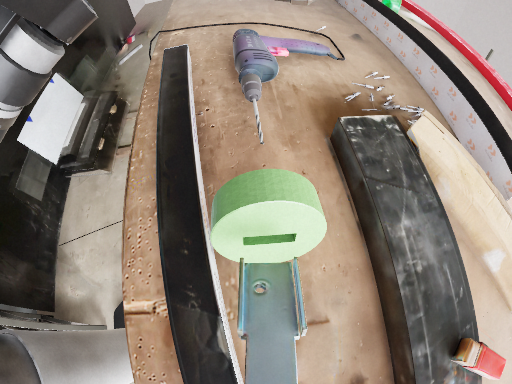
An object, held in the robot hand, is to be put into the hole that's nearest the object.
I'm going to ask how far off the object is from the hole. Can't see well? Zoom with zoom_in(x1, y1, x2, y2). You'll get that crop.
zoom_in(120, 104, 400, 384)
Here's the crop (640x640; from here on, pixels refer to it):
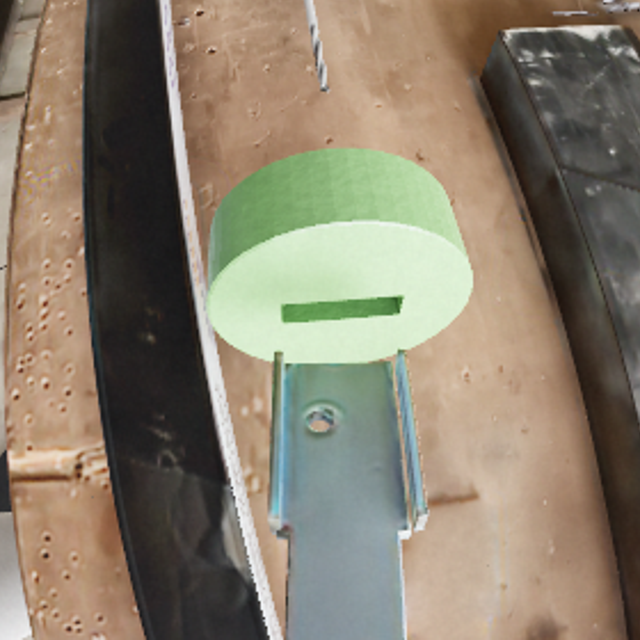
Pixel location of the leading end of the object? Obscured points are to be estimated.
(339, 358)
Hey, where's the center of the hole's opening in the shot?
(342, 310)
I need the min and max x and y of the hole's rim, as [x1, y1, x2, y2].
[279, 294, 404, 323]
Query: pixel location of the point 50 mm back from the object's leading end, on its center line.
(344, 510)
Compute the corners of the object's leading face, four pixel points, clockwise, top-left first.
(273, 349), (404, 345), (402, 366), (276, 370)
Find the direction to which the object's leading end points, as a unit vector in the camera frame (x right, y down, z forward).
[0.01, -0.55, 0.83]
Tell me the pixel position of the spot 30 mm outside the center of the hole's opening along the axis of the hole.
(352, 389)
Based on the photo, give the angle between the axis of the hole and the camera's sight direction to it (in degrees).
59°
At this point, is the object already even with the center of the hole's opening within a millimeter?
no
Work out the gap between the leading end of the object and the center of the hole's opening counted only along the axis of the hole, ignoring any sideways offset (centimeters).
2.4 cm
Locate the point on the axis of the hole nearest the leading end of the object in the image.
(350, 373)
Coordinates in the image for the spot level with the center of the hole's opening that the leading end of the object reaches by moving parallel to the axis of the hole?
(331, 292)
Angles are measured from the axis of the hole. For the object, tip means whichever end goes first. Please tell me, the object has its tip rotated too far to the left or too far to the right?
Too far to the right.
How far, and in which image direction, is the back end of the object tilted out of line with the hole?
3° to the left
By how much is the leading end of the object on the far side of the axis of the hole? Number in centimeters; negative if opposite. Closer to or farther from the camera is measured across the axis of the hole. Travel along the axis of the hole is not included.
-1.2
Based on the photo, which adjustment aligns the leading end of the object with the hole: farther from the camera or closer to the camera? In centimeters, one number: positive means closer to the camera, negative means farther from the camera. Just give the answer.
-1.2
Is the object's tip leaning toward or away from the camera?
It's leaning away from the camera.
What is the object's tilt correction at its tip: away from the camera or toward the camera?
The tip needs 14° toward the camera.
